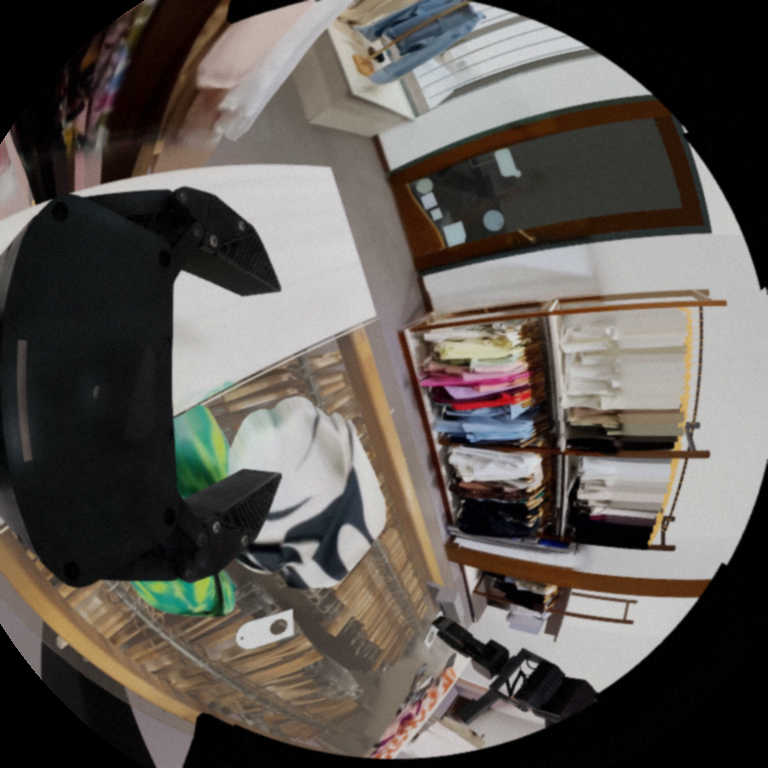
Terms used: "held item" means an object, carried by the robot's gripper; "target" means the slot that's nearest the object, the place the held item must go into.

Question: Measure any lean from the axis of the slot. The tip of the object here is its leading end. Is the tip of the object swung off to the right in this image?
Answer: Yes.
